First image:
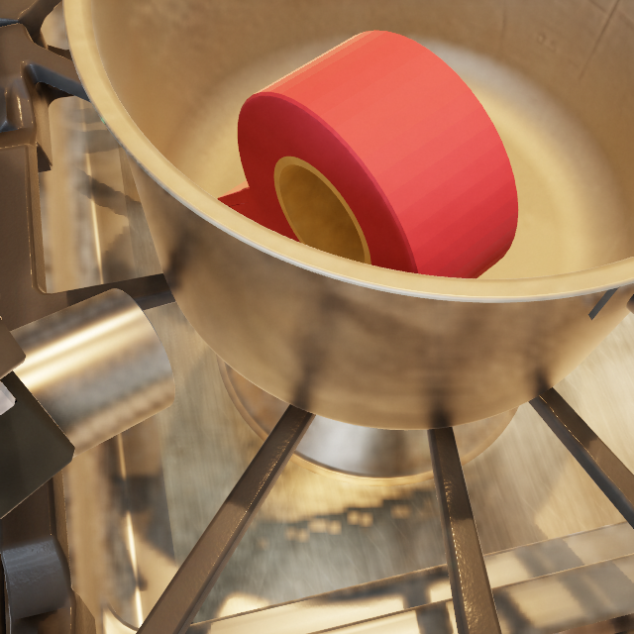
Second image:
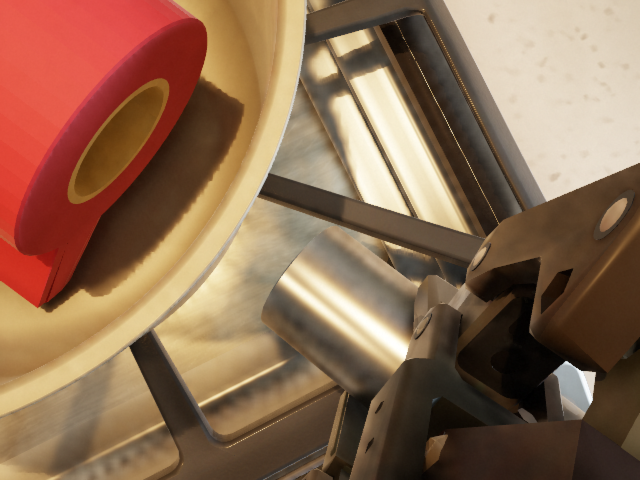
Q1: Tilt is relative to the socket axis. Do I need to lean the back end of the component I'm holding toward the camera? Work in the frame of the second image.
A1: No.
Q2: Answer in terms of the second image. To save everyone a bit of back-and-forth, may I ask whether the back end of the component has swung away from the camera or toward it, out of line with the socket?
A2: Toward
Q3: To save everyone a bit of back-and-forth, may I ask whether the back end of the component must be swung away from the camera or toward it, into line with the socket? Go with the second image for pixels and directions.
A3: Away
